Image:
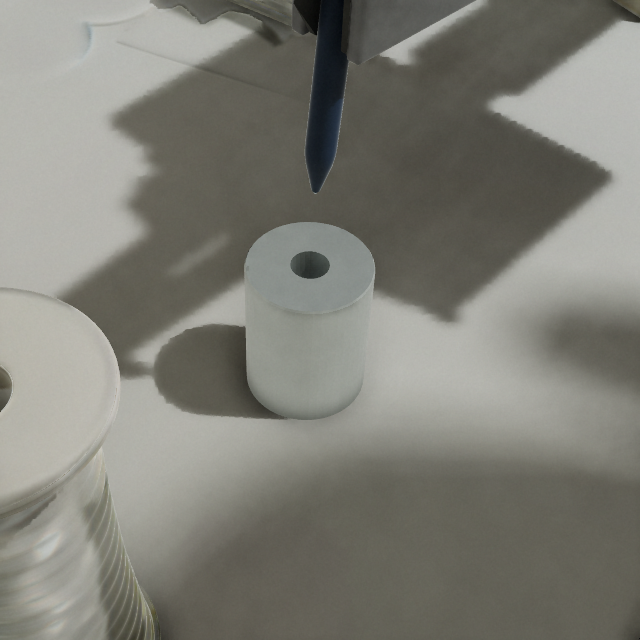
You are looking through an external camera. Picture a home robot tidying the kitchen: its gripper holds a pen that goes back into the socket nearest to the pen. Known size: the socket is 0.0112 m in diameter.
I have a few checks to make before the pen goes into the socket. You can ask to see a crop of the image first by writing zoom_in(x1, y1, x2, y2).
zoom_in(190, 50, 450, 310)
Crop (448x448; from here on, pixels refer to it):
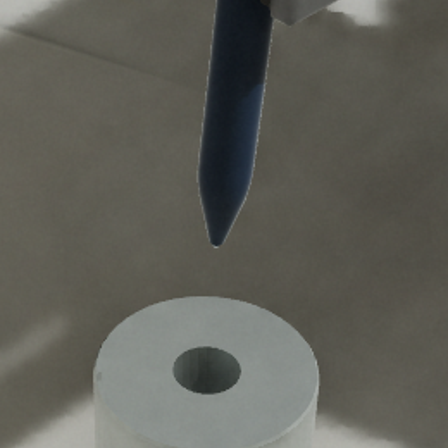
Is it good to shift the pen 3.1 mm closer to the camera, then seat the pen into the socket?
No. That move goes the wrong way. Swing the pen's rear end 4 degrees left and 3 degrees closer to the camera, pivoting on its leading end. Shift the pen 3.1 mm farther from the camera. Then push it straight in.
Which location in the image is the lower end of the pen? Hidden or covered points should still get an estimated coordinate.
[215, 248]
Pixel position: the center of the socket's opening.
[206, 370]
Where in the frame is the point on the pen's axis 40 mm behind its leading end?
[245, 12]
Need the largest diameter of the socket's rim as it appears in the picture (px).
69 px
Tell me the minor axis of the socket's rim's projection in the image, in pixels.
47 px
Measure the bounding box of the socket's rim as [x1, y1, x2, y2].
[172, 346, 241, 394]
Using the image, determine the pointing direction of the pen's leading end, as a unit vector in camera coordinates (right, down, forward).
[-0.10, 0.72, 0.69]
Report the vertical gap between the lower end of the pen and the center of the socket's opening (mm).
28.7 mm
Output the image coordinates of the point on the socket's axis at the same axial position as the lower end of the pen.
[212, 235]
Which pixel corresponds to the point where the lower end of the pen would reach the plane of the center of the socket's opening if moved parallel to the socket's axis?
[209, 383]
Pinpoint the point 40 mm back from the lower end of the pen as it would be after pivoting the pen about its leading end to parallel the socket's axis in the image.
[225, 19]
